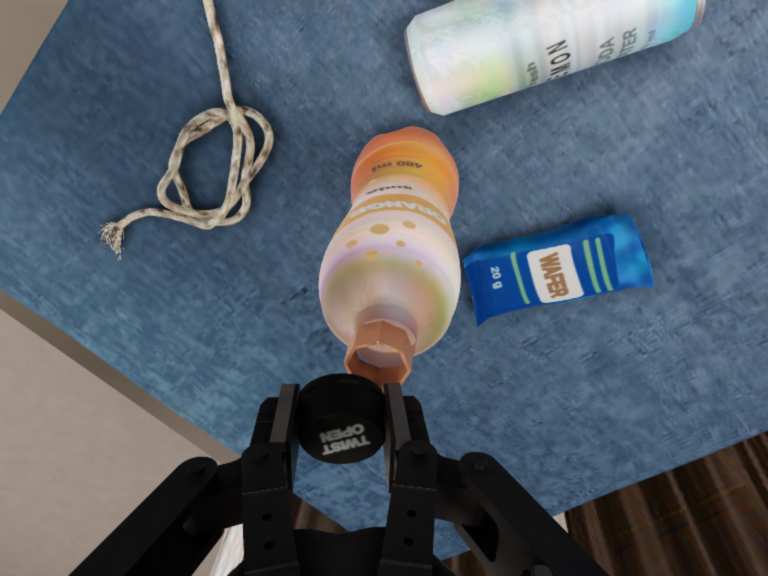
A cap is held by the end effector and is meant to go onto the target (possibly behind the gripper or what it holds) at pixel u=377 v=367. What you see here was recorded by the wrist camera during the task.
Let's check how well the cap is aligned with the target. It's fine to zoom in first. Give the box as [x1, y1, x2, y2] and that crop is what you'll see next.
[280, 300, 460, 480]
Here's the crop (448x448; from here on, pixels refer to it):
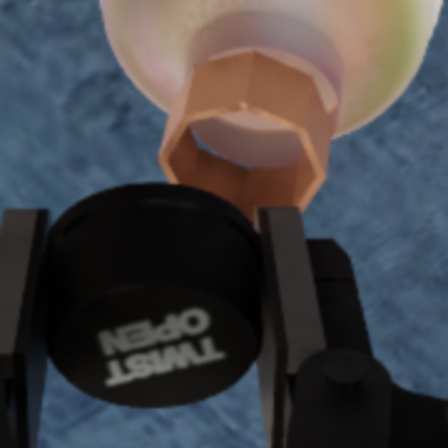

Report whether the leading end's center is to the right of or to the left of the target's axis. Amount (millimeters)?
11 mm left

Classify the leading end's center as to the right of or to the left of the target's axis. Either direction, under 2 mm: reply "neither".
left

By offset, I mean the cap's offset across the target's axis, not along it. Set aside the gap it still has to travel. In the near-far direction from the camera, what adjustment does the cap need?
Move it nearer the camera.

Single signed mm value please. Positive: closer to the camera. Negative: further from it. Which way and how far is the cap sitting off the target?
-3

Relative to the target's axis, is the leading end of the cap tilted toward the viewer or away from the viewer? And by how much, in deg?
4.2° toward

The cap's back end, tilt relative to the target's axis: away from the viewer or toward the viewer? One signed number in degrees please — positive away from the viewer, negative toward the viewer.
+4.2

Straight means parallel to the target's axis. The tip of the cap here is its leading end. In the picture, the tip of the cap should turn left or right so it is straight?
right

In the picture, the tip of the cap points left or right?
left
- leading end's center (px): (152, 255)
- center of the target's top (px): (241, 168)
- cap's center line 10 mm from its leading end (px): (152, 309)
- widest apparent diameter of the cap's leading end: 216 px
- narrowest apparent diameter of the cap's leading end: 138 px
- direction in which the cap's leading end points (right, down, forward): [-0.06, -0.63, 0.77]
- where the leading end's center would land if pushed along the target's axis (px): (172, 170)
